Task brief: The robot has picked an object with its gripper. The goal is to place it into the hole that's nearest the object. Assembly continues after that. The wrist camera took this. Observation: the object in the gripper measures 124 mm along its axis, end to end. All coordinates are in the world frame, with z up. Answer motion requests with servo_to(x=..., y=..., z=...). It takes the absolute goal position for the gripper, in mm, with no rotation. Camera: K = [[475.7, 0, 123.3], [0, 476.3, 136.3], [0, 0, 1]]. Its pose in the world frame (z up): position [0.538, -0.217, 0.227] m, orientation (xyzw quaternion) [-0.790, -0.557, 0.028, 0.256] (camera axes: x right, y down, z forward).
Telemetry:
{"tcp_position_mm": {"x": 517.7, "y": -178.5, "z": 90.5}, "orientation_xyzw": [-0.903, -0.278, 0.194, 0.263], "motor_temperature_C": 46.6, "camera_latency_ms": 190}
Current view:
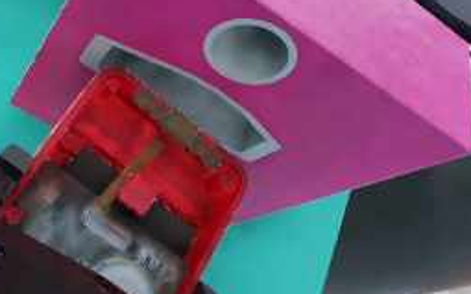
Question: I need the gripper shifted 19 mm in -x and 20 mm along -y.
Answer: servo_to(x=498.7, y=-198.5, z=90.5)
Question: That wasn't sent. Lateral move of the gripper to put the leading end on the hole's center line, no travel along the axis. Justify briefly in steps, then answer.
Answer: Now at {"x": 517.7, "y": -178.5, "z": 90.5}
Move by {"x": 0.1, "y": 0.1, "z": 0.4}
x: 517.7 + 0.1 = 517.8
y: -178.5 + 0.1 = -178.4
z: 90.5 + 0.4 = 90.9
=> servo_to(x=517.8, y=-178.4, z=90.9)
